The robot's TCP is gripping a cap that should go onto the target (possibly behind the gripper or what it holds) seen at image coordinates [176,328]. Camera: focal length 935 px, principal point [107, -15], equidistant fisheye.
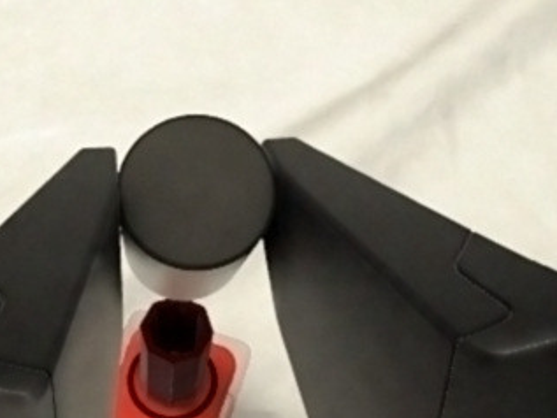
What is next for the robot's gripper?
Swing the cap's top 16 degrees farther from the camera, pivoting on its bottom. Then slide it straight on.
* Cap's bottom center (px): [184, 241]
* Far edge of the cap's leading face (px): [189, 182]
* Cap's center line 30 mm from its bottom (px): [194, 198]
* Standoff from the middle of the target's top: 35.1 mm
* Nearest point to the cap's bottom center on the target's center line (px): [183, 245]
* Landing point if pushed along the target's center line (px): [177, 325]
